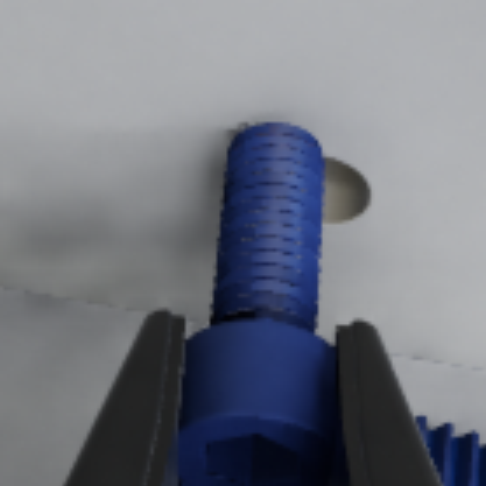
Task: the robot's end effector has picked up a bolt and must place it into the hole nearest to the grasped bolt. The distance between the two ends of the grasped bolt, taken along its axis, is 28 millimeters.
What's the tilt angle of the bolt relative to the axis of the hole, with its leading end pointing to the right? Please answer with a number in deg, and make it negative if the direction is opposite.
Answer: -5
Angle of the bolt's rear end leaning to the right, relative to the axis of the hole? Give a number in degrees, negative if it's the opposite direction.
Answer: 5
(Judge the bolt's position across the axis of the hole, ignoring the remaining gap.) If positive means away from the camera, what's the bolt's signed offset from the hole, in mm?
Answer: -5.2 mm
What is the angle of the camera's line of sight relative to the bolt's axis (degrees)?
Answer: 52°
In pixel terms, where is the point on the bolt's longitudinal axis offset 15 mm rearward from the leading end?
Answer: (265, 305)
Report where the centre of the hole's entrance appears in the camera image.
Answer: (318, 191)
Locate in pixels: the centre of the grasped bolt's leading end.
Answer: (276, 153)
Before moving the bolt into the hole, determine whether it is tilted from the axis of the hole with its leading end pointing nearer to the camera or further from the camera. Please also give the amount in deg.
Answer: nearer, 2°
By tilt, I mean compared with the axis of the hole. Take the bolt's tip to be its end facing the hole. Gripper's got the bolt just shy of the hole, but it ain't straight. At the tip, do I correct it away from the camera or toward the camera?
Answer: Away
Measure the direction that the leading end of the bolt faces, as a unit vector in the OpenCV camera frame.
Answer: [0.07, -0.69, 0.72]
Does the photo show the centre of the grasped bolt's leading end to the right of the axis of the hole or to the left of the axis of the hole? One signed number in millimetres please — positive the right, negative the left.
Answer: -4.1
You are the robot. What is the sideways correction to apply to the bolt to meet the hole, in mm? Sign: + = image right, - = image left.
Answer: +4.1 mm
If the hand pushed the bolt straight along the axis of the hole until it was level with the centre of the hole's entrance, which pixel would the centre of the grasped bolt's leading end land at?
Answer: (278, 144)
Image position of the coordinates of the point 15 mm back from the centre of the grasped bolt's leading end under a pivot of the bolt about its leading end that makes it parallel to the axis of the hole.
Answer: (248, 298)
